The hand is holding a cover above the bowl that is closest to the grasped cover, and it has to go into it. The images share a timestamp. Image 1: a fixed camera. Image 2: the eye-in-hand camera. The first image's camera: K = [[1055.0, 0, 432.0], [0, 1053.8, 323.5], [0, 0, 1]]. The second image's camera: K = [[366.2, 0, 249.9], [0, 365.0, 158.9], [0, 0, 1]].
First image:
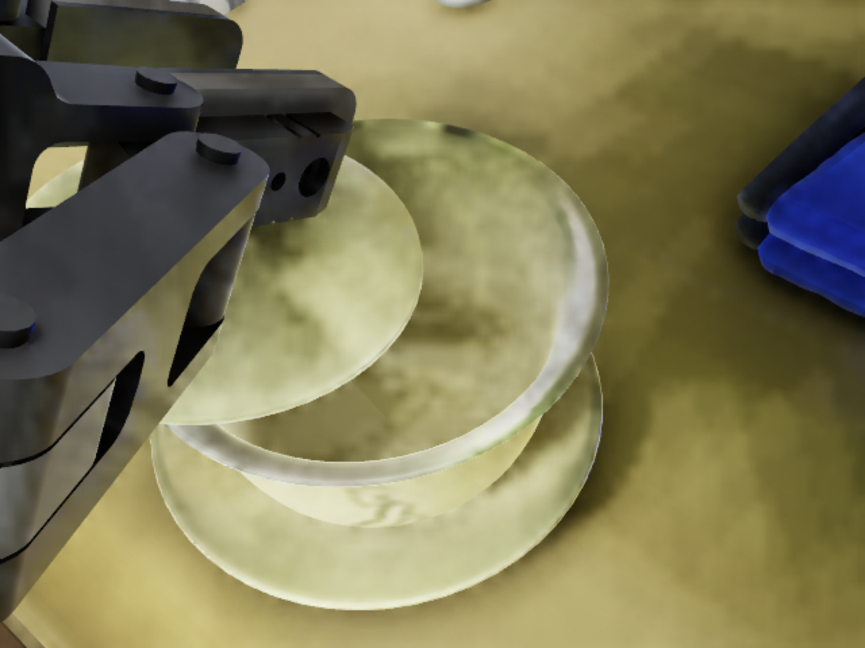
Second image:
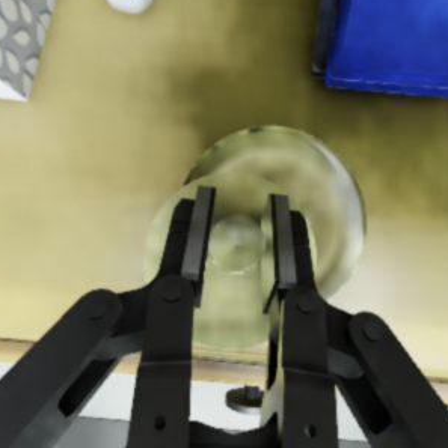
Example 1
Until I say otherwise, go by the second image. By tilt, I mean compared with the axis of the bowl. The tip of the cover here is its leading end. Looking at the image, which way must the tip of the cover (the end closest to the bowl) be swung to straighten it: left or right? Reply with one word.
right
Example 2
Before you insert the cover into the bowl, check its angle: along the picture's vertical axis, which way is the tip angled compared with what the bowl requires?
Down
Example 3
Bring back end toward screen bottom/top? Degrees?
Toward screen bottom, 7.4°
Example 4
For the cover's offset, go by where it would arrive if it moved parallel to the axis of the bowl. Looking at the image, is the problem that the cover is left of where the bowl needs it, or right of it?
It's left of it.
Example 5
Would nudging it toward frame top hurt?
No
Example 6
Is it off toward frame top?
No
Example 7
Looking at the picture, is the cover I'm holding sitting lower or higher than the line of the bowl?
lower
